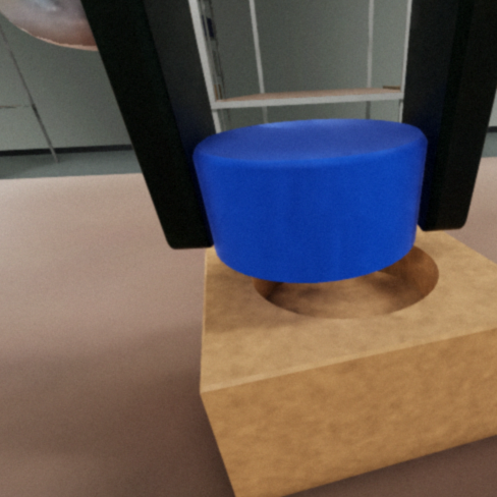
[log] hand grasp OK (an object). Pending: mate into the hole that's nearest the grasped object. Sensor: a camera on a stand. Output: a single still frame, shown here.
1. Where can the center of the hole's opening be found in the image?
(343, 266)

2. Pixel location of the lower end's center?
(314, 231)

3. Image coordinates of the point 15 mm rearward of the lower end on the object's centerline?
(309, 147)

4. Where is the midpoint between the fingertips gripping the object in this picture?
(313, 221)

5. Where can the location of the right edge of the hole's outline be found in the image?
(435, 262)

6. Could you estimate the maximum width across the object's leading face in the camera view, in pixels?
200 px

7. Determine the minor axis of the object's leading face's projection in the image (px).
83 px

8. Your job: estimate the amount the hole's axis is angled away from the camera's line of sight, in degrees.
63 deg

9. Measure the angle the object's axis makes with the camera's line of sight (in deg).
67 deg

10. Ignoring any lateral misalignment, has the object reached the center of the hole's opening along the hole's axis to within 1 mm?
no

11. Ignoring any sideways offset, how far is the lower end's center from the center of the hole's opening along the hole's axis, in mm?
8.6 mm

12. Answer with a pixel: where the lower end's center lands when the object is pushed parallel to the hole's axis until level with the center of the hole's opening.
(316, 271)

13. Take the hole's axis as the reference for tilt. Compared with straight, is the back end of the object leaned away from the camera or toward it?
Toward the camera

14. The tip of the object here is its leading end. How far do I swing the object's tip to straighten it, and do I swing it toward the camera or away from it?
2°, toward the camera

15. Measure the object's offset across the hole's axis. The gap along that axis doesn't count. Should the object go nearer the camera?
No

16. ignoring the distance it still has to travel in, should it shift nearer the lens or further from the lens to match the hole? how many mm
further from the lens, 2.0 mm
